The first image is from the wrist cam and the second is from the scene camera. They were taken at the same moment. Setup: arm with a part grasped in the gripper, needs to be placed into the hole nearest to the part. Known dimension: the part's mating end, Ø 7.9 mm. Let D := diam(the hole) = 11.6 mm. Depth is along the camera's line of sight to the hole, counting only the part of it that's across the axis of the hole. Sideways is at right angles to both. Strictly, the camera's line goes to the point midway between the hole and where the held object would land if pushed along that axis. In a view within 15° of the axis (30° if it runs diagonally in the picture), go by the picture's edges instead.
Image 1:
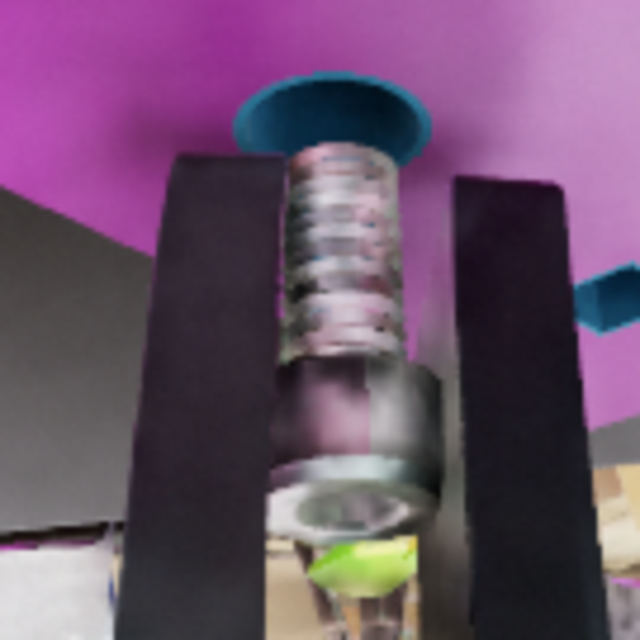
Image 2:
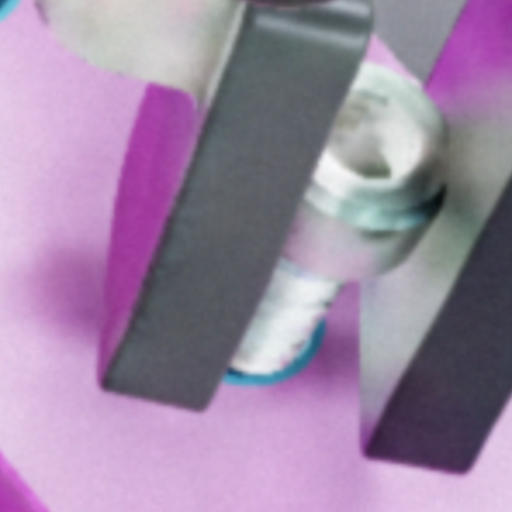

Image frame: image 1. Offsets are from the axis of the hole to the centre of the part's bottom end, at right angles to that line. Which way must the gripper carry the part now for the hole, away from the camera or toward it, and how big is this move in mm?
Toward the camera, 2.7 mm.
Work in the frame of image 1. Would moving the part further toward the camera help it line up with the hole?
Yes
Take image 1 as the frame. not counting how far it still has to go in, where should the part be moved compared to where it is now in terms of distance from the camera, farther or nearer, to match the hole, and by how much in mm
nearer, 2.7 mm
